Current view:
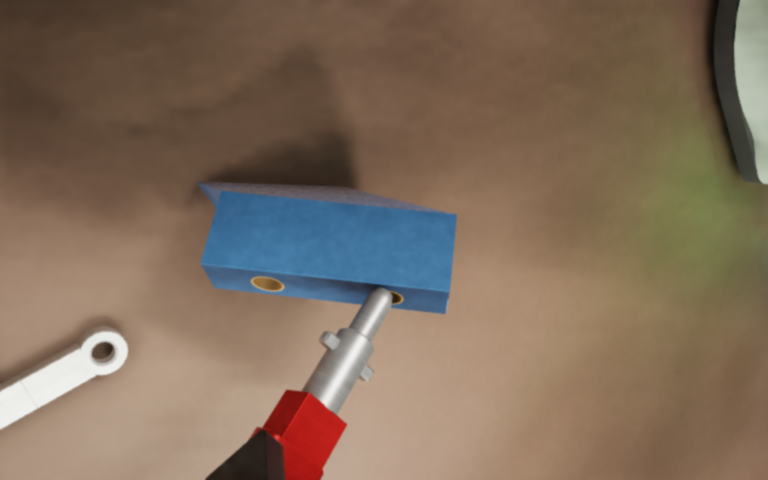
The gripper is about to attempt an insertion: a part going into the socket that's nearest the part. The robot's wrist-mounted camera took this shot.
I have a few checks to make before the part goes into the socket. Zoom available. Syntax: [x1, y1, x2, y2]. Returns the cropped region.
[310, 270, 440, 400]
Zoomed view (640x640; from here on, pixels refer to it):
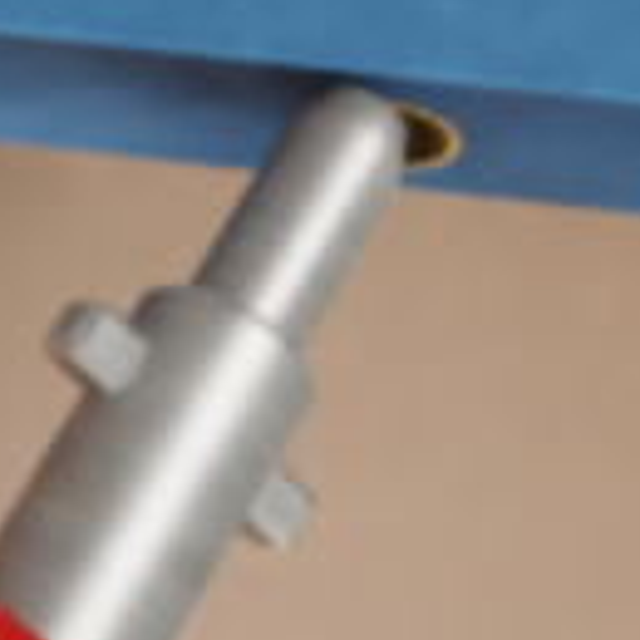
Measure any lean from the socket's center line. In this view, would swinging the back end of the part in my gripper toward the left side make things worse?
Yes
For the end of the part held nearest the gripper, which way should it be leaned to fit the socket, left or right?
right
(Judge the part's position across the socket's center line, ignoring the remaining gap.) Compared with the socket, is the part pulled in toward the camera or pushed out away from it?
Pulled in
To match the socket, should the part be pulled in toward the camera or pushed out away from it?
Pushed out
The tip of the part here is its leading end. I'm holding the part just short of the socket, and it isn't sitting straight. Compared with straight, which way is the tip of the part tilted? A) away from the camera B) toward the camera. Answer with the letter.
A
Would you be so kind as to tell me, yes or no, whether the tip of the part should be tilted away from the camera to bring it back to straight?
No
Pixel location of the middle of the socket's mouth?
[377, 135]
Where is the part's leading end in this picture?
[368, 110]
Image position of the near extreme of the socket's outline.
[381, 105]
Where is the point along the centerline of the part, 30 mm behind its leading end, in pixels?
[130, 511]
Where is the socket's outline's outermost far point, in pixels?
[373, 163]
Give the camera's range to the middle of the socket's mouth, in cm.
21.4 cm
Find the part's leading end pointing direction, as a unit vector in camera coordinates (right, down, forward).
[0.46, -0.74, 0.49]
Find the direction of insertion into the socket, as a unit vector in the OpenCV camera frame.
[0.13, -0.87, 0.48]
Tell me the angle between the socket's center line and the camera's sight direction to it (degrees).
66 degrees
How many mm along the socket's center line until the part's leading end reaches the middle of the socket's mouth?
1.1 mm
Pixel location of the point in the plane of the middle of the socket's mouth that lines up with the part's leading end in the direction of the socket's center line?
[371, 95]
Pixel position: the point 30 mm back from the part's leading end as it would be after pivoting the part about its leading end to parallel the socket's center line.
[302, 577]
